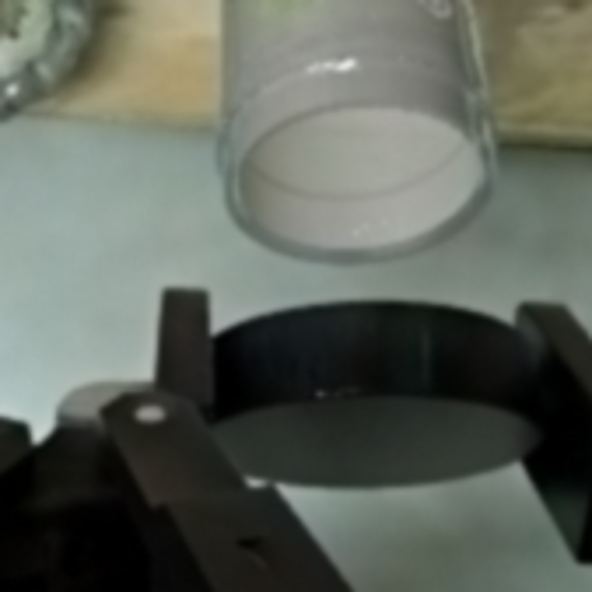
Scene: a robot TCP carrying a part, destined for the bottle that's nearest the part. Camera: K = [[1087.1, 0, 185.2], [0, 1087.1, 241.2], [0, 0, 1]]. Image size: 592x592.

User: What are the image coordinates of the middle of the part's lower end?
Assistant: (360, 366)
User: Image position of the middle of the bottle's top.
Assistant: (357, 190)
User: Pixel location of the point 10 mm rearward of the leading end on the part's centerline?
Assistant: (363, 430)
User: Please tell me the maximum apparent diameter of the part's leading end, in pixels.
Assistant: 343 px
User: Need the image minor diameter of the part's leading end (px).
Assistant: 117 px
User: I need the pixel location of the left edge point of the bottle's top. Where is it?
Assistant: (222, 202)
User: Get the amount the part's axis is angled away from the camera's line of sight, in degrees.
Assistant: 70 deg
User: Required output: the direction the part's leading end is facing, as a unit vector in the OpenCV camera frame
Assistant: [0.02, -0.90, 0.44]
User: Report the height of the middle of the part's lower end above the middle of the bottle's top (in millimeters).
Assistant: 34.0 mm
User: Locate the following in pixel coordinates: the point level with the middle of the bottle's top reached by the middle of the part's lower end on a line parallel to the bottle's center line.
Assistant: (345, 187)
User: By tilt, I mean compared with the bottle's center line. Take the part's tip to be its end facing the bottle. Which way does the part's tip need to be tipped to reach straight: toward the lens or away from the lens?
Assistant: Away from the lens, by 8°.
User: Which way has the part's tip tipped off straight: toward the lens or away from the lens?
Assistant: Toward the lens, by 8°.
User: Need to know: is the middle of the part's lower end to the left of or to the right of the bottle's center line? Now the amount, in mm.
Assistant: left, 1.9 mm
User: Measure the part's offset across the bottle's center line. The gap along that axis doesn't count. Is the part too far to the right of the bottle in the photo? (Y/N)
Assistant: N
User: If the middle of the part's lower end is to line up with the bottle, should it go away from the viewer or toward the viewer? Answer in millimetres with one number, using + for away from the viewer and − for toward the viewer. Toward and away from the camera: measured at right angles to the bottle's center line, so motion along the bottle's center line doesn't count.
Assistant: 1.1
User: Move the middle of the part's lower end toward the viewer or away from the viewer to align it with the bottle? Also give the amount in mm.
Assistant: away, 1.1 mm
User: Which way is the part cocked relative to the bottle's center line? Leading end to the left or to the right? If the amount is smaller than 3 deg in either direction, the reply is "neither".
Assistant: neither
